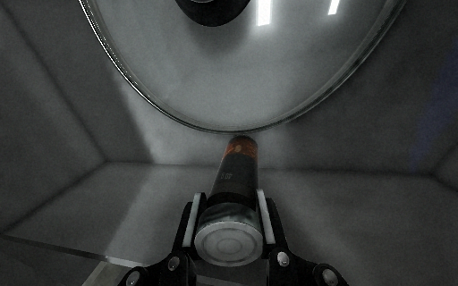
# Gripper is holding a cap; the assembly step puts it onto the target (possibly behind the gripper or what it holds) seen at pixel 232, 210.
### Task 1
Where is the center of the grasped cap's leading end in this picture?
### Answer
(229, 225)

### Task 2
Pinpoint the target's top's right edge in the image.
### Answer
(259, 216)

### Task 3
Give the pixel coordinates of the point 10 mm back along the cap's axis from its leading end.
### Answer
(229, 241)

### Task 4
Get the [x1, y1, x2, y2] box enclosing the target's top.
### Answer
[206, 192, 259, 226]

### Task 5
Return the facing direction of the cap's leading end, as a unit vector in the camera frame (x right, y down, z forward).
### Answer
[0.01, -0.40, 0.92]

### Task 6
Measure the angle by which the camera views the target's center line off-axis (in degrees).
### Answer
57.0

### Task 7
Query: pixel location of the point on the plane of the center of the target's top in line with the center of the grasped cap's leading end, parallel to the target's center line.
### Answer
(232, 207)

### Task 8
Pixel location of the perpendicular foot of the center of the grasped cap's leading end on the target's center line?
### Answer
(228, 229)

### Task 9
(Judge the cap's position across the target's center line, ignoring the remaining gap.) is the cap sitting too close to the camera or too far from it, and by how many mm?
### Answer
too close to the camera, 4 mm

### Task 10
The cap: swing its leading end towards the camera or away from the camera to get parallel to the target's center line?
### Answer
towards

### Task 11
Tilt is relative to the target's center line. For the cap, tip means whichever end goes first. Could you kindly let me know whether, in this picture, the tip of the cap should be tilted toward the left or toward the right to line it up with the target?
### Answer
The tip should be tilted toward the right.
